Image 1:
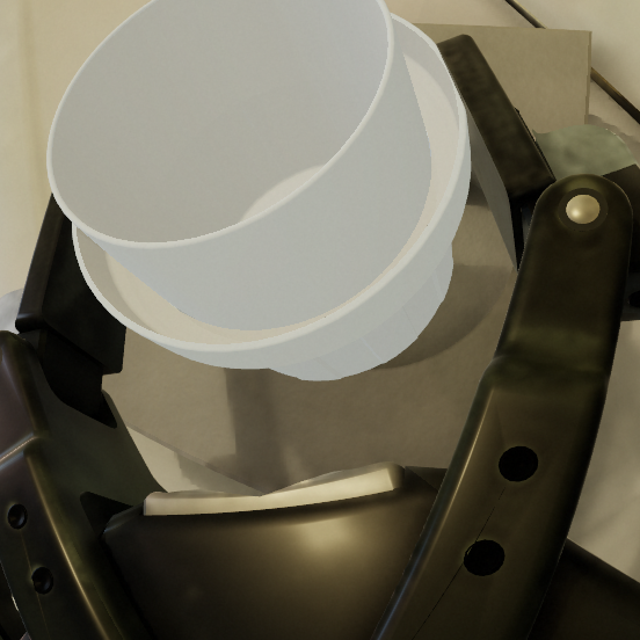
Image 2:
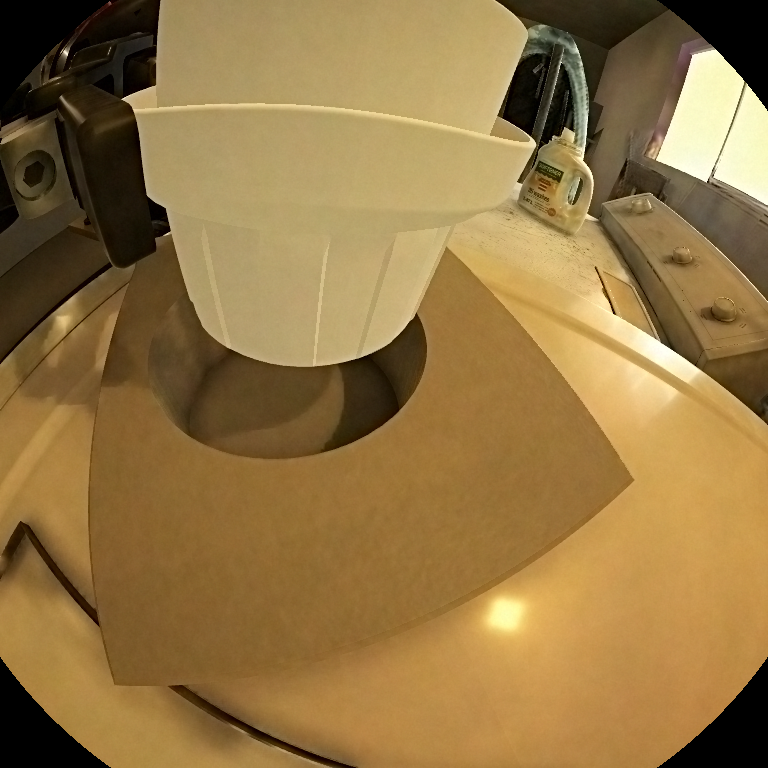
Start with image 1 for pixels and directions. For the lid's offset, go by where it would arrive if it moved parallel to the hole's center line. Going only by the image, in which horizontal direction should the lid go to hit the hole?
Rightward

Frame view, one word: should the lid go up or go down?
up

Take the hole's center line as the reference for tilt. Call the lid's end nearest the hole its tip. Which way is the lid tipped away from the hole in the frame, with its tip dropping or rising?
dropping

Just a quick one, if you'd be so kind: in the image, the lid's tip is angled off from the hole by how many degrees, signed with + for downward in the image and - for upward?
+7°

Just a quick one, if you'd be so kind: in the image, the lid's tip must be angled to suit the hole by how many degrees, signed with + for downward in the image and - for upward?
-7°
